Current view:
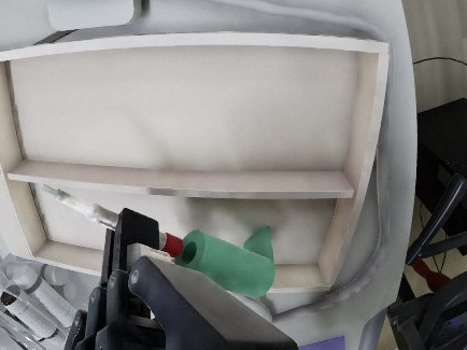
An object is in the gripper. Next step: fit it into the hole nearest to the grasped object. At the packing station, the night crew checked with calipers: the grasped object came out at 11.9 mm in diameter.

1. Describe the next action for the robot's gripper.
Move the object 7.2 mm closer to the camera. Then push it straight in.
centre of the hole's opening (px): (189, 252)
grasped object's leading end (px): (179, 249)
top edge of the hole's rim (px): (193, 241)
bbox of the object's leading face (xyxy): [173, 239, 185, 258]
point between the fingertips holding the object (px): (132, 223)
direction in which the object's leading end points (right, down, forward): [0.82, 0.48, 0.32]
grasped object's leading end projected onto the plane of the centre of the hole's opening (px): (182, 250)
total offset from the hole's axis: 7.2 mm
